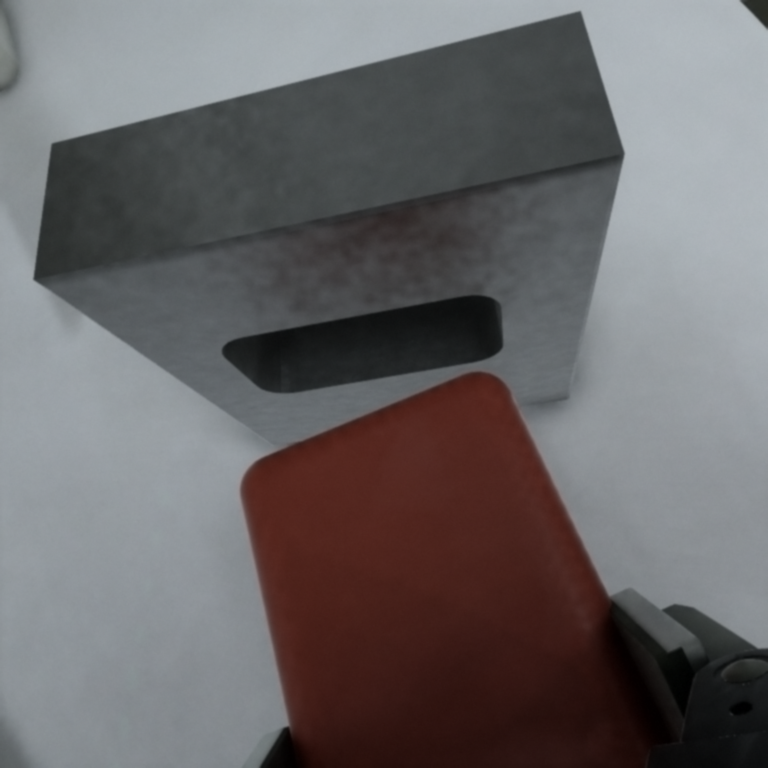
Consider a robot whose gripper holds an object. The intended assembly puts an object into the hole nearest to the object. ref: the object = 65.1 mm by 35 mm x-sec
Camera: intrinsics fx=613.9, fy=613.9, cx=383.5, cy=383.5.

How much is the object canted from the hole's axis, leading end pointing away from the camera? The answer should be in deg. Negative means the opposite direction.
6.8

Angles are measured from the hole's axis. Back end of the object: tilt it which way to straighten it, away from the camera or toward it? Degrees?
Away from the camera, 6.8°

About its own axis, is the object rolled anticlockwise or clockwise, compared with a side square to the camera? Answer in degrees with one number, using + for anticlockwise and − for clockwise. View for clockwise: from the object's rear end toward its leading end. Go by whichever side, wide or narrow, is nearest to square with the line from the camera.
7.5

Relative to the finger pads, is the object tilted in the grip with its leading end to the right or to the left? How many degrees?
0.8° right

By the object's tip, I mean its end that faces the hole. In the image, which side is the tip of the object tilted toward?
Left

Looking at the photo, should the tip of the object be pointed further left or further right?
It should be pointed further right.

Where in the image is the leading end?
(375, 432)

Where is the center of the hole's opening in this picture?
(368, 351)

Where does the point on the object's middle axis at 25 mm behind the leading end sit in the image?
(408, 529)

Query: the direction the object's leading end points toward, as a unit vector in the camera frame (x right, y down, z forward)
[-0.31, -0.83, 0.46]

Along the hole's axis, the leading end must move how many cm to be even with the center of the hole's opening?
2.19 cm

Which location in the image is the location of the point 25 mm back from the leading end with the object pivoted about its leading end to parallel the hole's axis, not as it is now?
(385, 537)

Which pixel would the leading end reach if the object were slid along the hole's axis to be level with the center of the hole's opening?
(367, 350)
